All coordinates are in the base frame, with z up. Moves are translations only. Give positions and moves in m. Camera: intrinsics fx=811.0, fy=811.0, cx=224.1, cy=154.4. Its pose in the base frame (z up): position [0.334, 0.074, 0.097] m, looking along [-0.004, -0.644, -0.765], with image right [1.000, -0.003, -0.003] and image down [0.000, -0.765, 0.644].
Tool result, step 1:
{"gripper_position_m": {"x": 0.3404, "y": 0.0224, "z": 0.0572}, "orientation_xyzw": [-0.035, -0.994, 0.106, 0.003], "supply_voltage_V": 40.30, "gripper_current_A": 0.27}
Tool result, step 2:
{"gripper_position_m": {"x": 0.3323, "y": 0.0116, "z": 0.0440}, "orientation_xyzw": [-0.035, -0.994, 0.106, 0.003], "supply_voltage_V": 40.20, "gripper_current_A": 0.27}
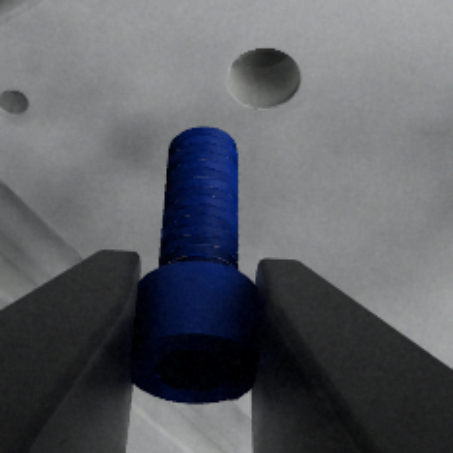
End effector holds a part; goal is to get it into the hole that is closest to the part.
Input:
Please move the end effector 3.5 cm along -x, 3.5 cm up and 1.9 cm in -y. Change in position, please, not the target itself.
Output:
{"x": -0.0350, "y": -0.0190, "z": 0.0350}

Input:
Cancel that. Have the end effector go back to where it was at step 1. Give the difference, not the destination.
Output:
{"x": 0.0081, "y": 0.0108, "z": 0.0132}
